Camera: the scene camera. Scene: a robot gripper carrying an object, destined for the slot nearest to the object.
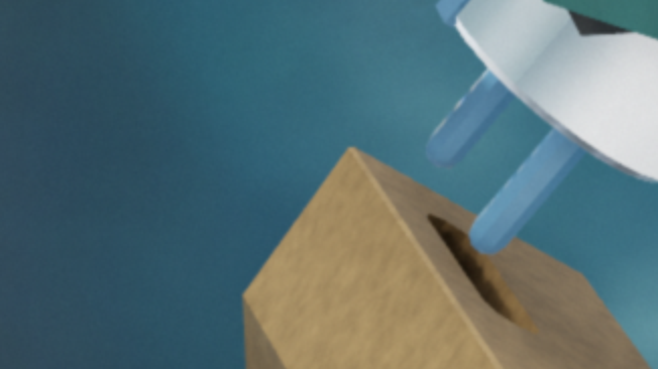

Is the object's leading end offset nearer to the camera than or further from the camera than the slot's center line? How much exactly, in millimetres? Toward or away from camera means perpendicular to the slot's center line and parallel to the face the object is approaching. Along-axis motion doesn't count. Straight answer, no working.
further, 4.0 mm

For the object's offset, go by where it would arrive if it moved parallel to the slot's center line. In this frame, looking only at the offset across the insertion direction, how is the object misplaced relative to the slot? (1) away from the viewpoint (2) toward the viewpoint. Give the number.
1

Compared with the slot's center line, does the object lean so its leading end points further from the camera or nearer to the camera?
further

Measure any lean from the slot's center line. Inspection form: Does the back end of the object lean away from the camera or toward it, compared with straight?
The back end leans 4° toward the camera.

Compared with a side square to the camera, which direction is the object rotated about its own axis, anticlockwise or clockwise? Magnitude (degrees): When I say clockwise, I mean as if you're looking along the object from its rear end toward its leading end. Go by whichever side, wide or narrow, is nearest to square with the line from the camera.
anticlockwise, 33°

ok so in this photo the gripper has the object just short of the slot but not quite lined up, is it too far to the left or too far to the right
too far to the left

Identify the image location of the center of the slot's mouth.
[482, 272]

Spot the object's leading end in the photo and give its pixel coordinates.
[455, 204]

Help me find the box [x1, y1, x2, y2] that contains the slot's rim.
[426, 214, 539, 333]

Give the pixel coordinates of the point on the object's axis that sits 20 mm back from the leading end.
[563, 78]

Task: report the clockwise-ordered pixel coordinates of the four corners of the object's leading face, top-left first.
[416, 146], [443, 162], [495, 264], [467, 248]

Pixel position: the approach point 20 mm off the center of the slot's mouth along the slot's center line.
[581, 135]

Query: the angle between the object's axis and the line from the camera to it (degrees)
74°

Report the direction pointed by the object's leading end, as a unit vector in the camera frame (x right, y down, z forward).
[-0.63, 0.74, 0.22]

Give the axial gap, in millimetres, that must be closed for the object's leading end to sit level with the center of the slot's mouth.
3.9 mm

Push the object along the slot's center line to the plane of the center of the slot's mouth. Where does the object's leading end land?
[436, 230]

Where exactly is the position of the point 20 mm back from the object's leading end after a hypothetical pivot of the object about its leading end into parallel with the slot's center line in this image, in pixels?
[554, 67]
